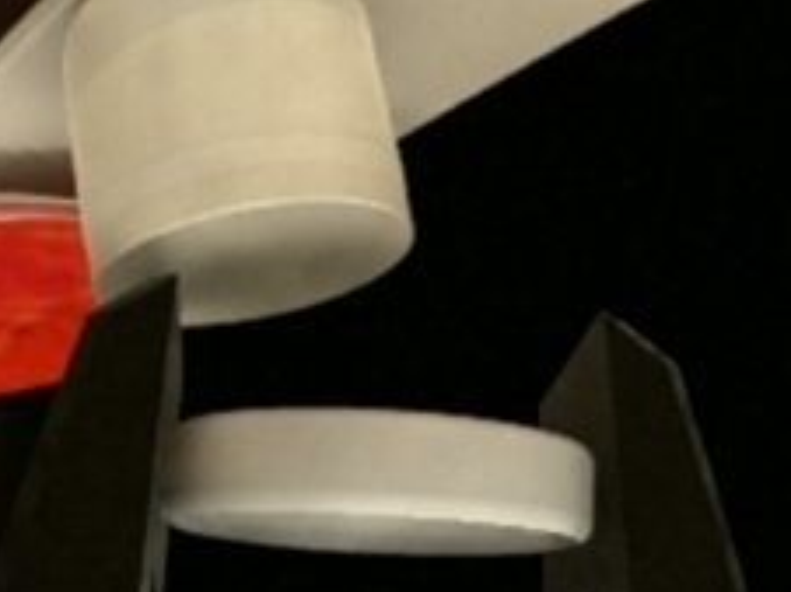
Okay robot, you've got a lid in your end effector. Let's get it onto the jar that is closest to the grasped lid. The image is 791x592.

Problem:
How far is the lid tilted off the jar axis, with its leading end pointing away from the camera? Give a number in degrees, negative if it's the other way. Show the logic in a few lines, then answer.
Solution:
If it were straight, the lid would be seen about 81° from end-on
It's seen about 80° from end-on
Its rear end leans 81 - 80 = 1° closer to the camera, so its leading end points farther from the camera
=> 1

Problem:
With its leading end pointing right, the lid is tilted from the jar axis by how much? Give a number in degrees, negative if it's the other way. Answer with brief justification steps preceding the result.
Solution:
Leading end at [377, 453]
10 mm back along its center line: [372, 548]
If it were straight, that would be at [397, 546]
The difference has a component of 25.2 px left
At about 9.67 px/mm, that's 25.2 / 9.67 = 2.6 mm
Its rear end leans asin(2.6 / 10) = 15° that way, so its leading end points right
=> 15

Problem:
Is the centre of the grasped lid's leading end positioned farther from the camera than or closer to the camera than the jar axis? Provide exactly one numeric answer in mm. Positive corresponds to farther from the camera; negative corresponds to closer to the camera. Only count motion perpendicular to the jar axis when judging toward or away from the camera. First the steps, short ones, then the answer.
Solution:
Leading end at [377, 453], jar at [255, 270]
Gap along the axis ≈ 26.4 mm
Pushed straight on, it lands at [327, 222]
Its miss has a component of 33.3 px closer to the camera
Scale that way ≈ 2.99 px/mm
Offset = 33.3 / 2.99 = 11.1 mm
=> -11.1

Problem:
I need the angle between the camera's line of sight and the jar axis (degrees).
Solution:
71°

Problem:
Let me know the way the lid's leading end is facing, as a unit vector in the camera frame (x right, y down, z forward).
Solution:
[0.04, -0.96, 0.27]

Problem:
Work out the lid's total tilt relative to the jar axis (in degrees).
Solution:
15°
